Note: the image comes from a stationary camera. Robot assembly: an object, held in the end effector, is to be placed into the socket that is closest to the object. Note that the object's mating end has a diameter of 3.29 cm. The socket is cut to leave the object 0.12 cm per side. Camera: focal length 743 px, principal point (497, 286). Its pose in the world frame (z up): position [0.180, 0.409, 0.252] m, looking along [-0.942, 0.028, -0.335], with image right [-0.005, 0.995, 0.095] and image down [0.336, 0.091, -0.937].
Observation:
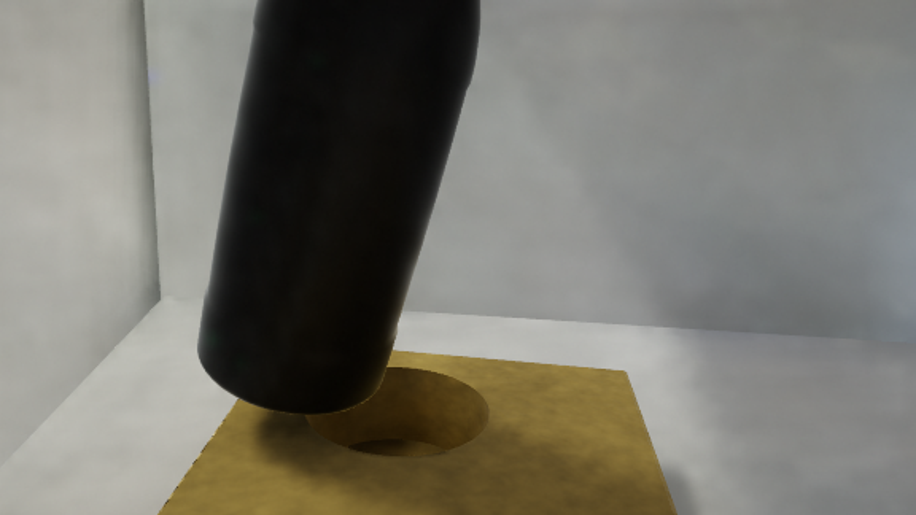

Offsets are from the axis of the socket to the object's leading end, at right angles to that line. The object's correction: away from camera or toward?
Away from the camera.
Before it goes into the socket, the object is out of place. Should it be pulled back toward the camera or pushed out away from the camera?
Pushed out
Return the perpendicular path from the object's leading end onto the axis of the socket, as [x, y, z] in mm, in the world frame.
[-6.6, 18.8, 0.0]
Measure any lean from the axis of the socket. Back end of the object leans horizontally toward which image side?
Right
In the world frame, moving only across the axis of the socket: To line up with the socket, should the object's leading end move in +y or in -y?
+y
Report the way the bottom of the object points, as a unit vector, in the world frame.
[-0.07, -0.21, -0.98]
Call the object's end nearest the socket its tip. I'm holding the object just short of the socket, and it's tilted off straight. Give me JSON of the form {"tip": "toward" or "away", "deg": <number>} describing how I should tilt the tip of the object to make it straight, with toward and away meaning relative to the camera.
{"tip": "toward", "deg": 6.2}
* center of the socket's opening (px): (398, 406)
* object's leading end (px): (292, 365)
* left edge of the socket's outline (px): (304, 407)
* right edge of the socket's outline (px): (488, 406)
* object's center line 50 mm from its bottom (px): (354, 94)
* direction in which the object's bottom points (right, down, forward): [-0.30, 0.87, 0.39]
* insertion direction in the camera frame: [-0.10, 0.94, 0.33]
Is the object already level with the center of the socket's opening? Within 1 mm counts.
no
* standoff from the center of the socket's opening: 10.1 mm
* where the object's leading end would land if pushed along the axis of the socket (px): (291, 415)
